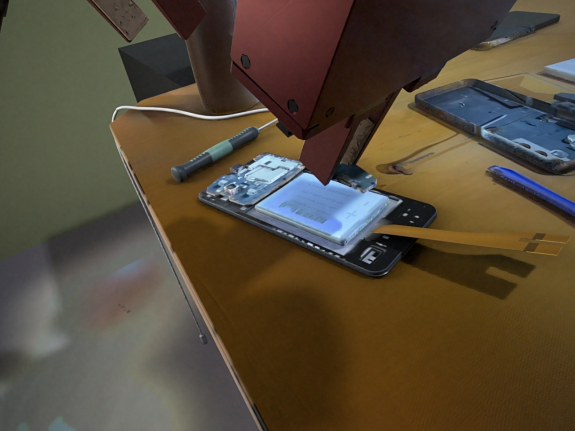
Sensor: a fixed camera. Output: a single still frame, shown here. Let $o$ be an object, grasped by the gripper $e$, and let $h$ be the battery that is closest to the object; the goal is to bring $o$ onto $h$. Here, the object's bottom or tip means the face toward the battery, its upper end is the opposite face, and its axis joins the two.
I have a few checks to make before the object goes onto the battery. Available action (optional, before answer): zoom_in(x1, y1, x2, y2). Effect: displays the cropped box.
zoom_in(180, 60, 480, 360)
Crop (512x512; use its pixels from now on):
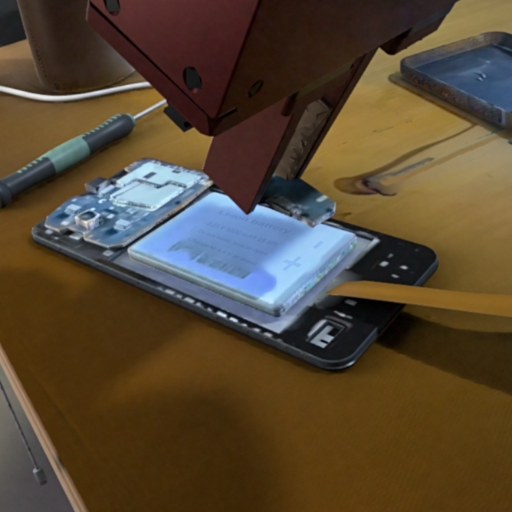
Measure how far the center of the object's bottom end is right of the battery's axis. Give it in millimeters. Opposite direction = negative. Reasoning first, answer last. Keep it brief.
Bottom at [275, 194], battery at [238, 241]
Gap along the axis ≈ 29.4 mm
Pushed straight on, it lands at [281, 261]
Its miss has a component of 40.5 px right
Scale that way ≈ 2.59 px/mm
Offset = 40.5 / 2.59 = 15.6 mm
Final answer: 15.6
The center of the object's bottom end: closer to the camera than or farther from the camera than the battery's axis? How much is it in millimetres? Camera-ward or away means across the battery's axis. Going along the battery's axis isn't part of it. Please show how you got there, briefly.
Bottom at [275, 194], battery at [238, 241]
Gap along the axis ≈ 29.4 mm
Pushed straight on, it lands at [281, 261]
Its miss has a component of 24.4 px closer to the camera
Scale that way ≈ 1.47 px/mm
Offset = 24.4 / 1.47 = 16.6 mm
Final answer: Closer, 16.6 mm
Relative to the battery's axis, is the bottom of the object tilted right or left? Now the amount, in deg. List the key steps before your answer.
Bottom at [275, 194]
10 mm back along its center line: [274, 169]
If it were straight, that would be at [274, 169]
The difference has a component of 0.5 px right
At about 2.92 px/mm, that's 0.5 / 2.92 = 0.2 mm
Its upper end leans asin(0.2 / 10) = 1° that way, so its bottom points left
Final answer: Left, 1 degree
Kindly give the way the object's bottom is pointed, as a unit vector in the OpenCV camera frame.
[0.12, 0.80, 0.58]
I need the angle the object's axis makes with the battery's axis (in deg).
1 degree
